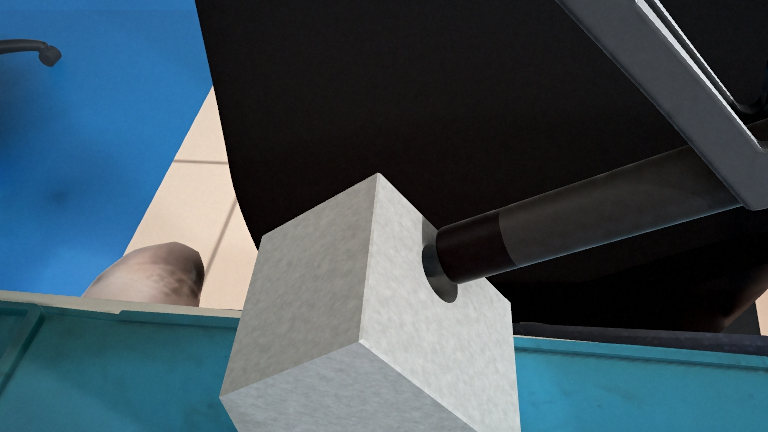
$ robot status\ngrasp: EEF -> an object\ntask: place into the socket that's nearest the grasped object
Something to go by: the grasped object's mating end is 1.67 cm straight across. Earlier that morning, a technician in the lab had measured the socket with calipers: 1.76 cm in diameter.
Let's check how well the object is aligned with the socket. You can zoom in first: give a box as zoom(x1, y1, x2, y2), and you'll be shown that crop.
zoom(360, 120, 670, 430)
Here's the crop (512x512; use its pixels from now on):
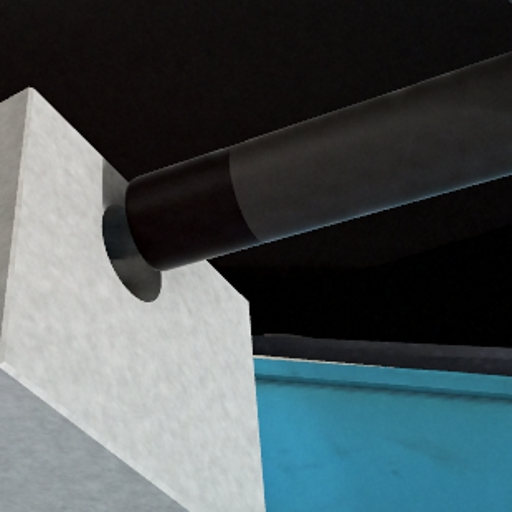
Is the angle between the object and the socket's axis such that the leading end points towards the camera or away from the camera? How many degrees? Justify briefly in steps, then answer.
If it were straight, the object would be seen about 65° from end-on
It's seen about 68° from end-on
Its rear end leans 68 - 65 = 3° away from the camera, so its leading end points towards the camera
Answer: Towards, 3°
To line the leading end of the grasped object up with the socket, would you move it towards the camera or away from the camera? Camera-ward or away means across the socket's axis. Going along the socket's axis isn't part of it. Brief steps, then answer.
Leading end at (145, 225), socket at (132, 252)
Gap along the axis ≈ 2.8 mm
Pushed straight in, it lands at (131, 231)
Its miss has a component of 8.0 px away from the camera
Scale that way ≈ 2.59 px/mm
Offset = 8.0 / 2.59 = 3.1 mm
Answer: Towards
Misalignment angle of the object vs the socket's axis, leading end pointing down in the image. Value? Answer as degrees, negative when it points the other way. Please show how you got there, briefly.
Leading end at (145, 225)
50 mm back along its center line: (442, 134)
If it were straight, that would be at (425, 101)
The difference has a component of 37.2 px down in the image
At about 6.76 px/mm, that's 37.2 / 6.76 = 5.5 mm
Its rear end leans asin(5.5 / 50) = 6° that way, so its leading end points up in the image
Answer: -6
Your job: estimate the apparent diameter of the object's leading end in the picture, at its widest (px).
98 px
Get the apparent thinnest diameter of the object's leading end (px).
37 px
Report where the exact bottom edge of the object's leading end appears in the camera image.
(160, 272)
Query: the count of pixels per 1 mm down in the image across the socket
6.0
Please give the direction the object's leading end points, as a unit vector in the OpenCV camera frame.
[-0.85, 0.30, 0.44]
